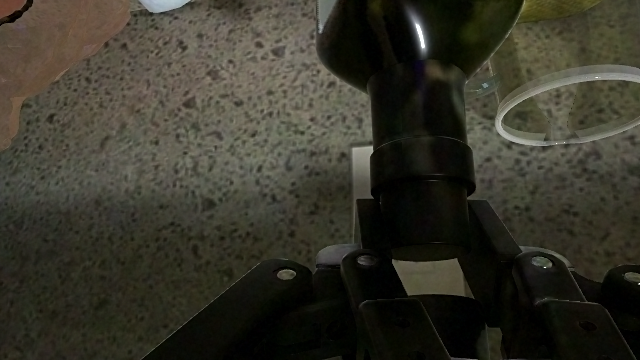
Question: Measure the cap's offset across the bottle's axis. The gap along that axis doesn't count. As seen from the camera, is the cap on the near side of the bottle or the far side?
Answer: far
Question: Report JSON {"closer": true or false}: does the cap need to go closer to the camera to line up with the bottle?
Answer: {"closer": true}
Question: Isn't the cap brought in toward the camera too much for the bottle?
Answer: No
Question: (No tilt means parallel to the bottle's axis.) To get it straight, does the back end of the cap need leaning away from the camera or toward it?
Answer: Away from the camera
